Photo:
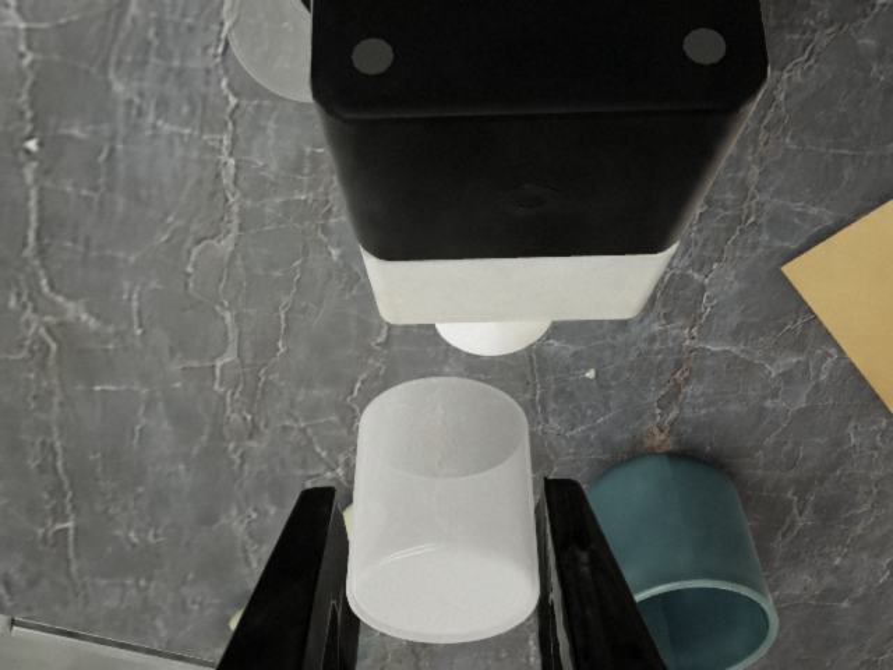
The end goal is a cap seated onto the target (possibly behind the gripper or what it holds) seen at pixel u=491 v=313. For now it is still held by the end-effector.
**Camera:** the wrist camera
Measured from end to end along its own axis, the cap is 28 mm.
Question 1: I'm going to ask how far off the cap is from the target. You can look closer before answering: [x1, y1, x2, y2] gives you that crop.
[200, 120, 710, 630]
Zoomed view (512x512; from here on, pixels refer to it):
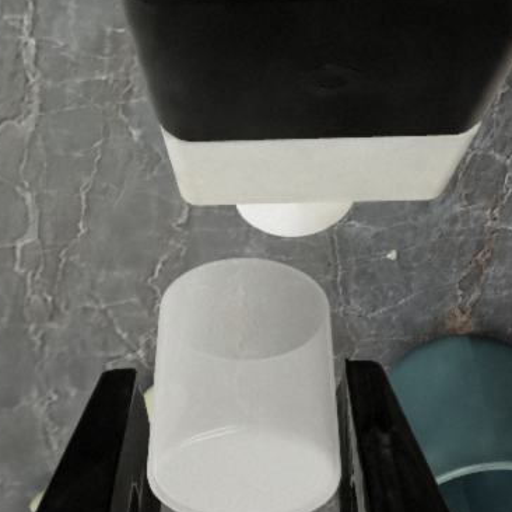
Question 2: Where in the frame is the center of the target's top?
(292, 193)
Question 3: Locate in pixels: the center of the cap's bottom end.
(244, 313)
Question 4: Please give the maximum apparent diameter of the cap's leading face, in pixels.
169
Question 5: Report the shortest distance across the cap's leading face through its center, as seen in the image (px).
105
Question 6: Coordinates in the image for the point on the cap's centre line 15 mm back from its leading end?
(244, 399)
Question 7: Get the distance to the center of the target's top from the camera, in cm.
15.9 cm
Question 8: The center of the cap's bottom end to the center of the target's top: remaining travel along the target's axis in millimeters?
30.2 mm
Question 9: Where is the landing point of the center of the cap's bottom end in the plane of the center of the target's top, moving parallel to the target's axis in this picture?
(245, 192)
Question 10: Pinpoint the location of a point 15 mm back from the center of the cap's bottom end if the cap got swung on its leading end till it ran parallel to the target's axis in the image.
(244, 390)
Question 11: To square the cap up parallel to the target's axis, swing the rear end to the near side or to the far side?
near side
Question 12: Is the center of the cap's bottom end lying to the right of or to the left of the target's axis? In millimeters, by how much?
8.3 mm left
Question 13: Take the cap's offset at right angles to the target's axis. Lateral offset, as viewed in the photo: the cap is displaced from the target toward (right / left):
Left
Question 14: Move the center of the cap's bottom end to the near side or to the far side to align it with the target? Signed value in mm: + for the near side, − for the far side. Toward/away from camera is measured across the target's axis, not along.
-0.6
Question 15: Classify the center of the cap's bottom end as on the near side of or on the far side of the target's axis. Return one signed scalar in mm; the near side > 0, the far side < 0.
0.6
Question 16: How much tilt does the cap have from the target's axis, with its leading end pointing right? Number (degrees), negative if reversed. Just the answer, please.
0
